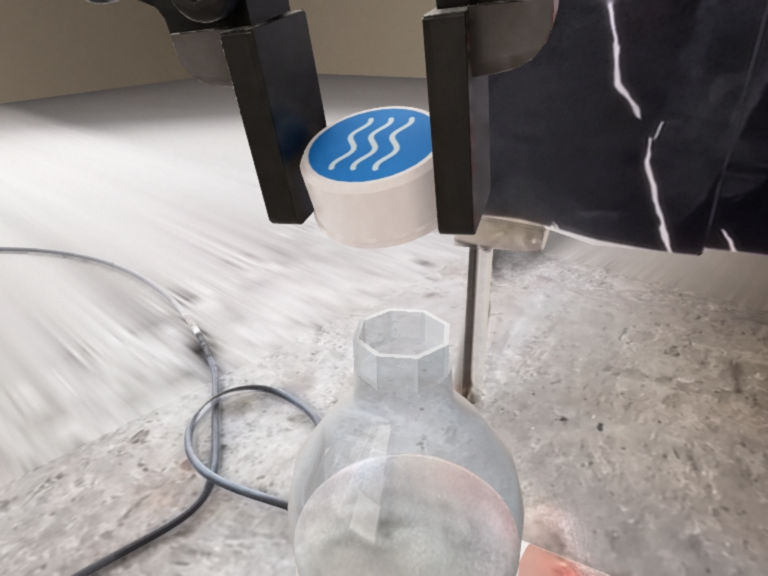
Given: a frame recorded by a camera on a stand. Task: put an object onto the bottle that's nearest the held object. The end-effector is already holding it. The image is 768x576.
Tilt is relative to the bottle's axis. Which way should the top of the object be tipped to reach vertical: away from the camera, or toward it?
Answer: away
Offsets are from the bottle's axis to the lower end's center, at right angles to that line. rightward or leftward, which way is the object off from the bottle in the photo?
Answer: leftward
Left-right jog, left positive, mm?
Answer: -3 mm
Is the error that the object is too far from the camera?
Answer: No
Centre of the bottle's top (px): (402, 331)
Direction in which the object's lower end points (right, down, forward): [0.19, 0.69, 0.69]
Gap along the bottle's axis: 38 mm
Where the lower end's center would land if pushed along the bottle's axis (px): (389, 349)
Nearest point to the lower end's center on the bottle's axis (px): (401, 187)
